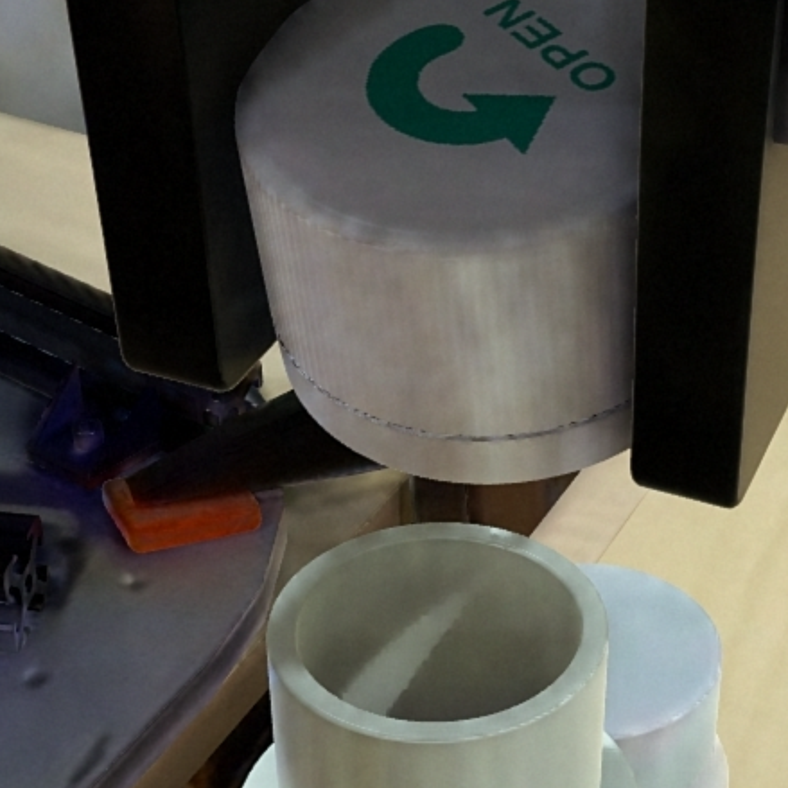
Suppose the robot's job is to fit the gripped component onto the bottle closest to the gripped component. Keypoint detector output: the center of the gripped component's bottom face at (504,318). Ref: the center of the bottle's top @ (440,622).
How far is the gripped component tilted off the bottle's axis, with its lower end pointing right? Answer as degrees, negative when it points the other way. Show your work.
Lower end at (504,318)
20 mm back along its center line: (476,93)
If it were straight, that would be at (508,53)
The difference has a component of 32.5 px left
At about 16.02 px/mm, that's 32.5 / 16.02 = 2.0 mm
Its tail end leans asin(2.0 / 20) = 6° that way, so its lower end points right
Answer: 6

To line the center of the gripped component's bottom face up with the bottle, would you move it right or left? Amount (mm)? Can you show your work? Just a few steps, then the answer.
Lower end at (504,318), bottle at (440,622)
Gap along the axis ≈ 23.7 mm
Pushed straight on, it lands at (500,579)
Its miss has a component of 60.1 px right
Scale that way ≈ 13.33 px/mm
Offset = 60.1 / 13.33 = 4.5 mm
Answer: 4.5 mm left

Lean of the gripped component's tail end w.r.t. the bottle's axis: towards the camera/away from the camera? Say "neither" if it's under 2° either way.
towards

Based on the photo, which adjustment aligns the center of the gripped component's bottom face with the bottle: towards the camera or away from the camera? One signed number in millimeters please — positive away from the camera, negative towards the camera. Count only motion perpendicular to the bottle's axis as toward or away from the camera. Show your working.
Lower end at (504,318), bottle at (440,622)
Gap along the axis ≈ 23.7 mm
Pushed straight on, it lands at (500,579)
Its miss has a component of 42.6 px away from the camera
Scale that way ≈ 8.42 px/mm
Offset = 42.6 / 8.42 = 5.1 mm
Answer: -5.1
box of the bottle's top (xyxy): [265, 520, 609, 740]
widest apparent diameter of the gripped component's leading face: 441 px
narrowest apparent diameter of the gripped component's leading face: 309 px
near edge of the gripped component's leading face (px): (512,485)
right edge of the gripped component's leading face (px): (722,307)
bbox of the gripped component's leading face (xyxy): [282, 174, 722, 486]
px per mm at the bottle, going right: 13.6
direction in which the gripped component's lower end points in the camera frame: [-0.04, 0.64, 0.76]
